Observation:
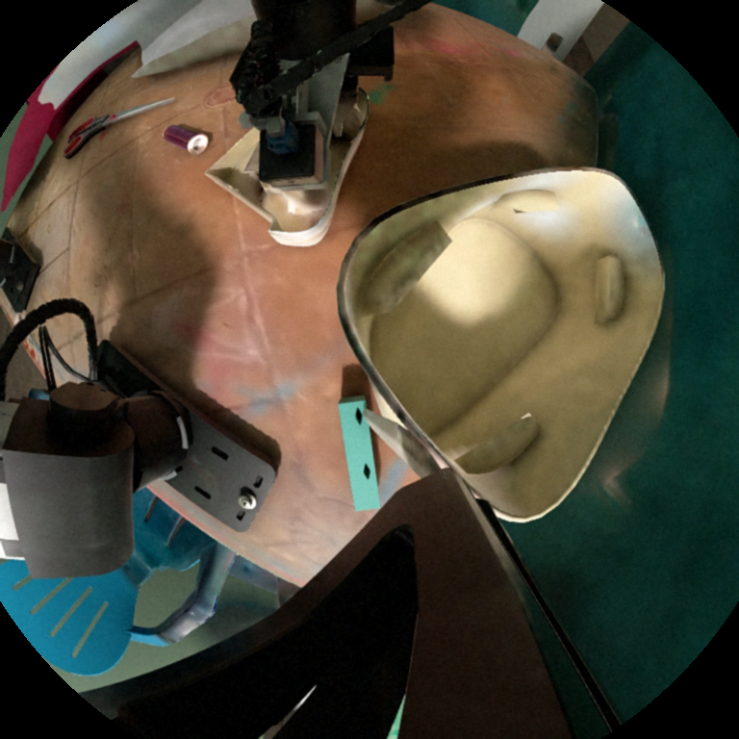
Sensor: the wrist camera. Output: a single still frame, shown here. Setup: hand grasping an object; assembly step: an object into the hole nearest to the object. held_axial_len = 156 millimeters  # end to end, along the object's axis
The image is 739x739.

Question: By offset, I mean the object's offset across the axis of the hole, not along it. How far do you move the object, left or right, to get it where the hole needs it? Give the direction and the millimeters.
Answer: 3.5 mm left
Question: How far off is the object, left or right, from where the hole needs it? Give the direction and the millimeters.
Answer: 3.5 mm right
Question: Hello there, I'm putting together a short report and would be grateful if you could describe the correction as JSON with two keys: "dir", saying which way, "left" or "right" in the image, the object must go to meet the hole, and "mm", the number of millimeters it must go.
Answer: {"dir": "left", "mm": 3.5}
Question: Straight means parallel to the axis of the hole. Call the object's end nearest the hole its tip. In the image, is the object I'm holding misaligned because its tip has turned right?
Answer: No
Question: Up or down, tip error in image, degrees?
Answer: Down 3.5°
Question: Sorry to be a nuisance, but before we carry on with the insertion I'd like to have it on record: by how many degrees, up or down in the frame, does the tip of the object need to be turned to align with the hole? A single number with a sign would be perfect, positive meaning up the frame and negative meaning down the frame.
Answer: +3.5°
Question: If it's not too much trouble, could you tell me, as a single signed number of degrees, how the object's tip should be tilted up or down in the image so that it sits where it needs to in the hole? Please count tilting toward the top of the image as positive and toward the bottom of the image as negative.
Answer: +3.5°
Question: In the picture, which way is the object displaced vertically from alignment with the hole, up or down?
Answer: Up
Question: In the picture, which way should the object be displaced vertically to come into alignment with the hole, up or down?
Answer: Down
